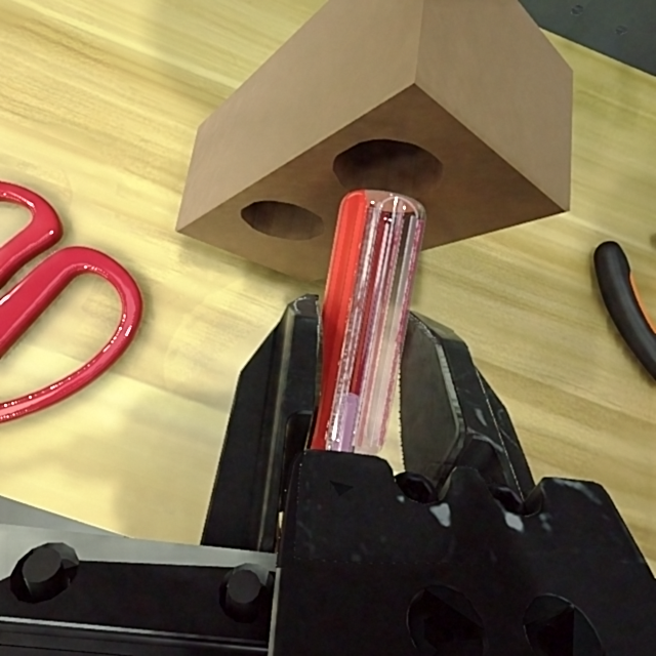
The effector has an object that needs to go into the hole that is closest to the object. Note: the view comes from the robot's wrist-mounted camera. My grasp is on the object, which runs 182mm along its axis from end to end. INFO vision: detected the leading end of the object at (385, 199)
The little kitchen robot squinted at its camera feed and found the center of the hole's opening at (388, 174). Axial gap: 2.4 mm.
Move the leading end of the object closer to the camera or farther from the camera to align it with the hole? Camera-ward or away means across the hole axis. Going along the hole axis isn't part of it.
Closer
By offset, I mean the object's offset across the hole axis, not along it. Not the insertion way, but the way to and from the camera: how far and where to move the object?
8.0 mm closer to the camera
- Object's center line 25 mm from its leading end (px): (368, 295)
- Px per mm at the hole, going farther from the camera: 2.3
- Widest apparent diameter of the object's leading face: 81 px
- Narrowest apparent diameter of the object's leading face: 21 px
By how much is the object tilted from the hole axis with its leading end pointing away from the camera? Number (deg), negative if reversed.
-14
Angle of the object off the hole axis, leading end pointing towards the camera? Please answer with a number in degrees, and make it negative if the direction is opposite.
14
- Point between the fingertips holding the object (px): (360, 306)
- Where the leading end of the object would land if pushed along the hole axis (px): (386, 191)
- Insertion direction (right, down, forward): [0.13, -0.97, 0.22]
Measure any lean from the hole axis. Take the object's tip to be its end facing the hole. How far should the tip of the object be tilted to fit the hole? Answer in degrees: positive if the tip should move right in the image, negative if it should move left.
-3°
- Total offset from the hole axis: 8.0 mm
